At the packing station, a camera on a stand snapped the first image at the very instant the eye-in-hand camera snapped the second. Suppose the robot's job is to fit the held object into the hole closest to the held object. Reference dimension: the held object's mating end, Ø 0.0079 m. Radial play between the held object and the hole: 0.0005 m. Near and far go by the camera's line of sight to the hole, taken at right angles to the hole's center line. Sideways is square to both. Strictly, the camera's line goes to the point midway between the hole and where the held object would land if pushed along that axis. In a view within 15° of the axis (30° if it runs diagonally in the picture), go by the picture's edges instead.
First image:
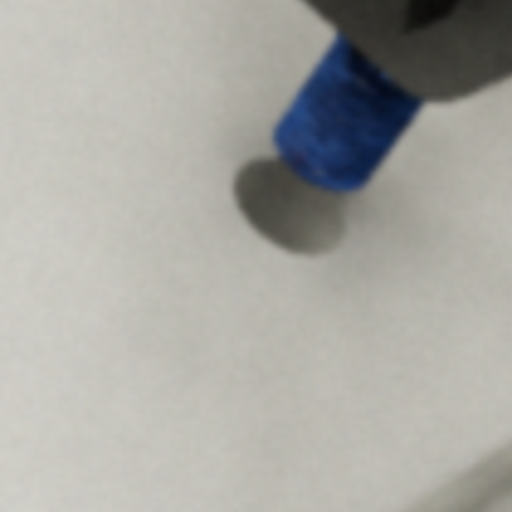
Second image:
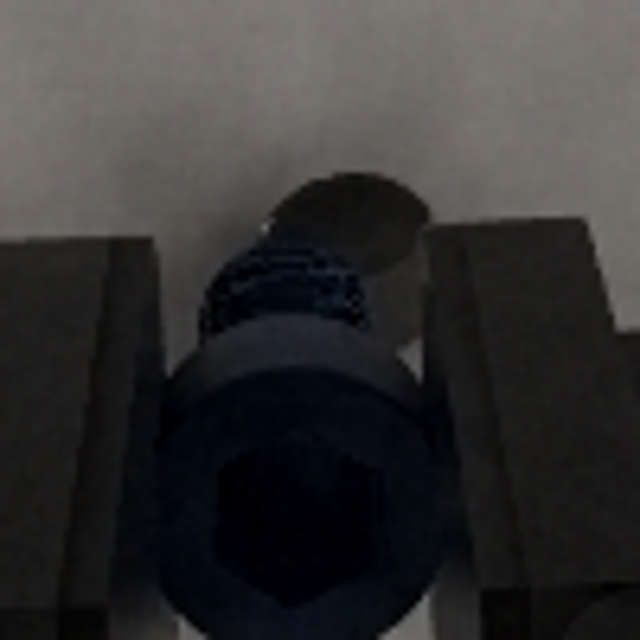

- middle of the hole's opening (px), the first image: (291, 205)
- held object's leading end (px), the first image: (321, 154)
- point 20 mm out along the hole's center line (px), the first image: (424, 19)
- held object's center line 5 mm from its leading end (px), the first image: (351, 110)
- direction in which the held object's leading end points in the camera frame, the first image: [-0.37, 0.70, 0.61]
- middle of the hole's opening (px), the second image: (353, 268)
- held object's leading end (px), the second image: (284, 319)
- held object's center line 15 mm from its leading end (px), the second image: (289, 418)
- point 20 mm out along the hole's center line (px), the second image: (363, 394)
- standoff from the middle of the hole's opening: 2.6 mm
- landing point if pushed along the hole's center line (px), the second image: (284, 304)
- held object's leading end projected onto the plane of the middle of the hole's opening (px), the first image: (304, 177)
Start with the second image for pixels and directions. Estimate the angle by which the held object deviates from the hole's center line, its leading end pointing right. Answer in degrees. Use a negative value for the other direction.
-1
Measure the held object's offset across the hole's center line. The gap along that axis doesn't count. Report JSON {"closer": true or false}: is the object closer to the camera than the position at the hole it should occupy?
{"closer": false}
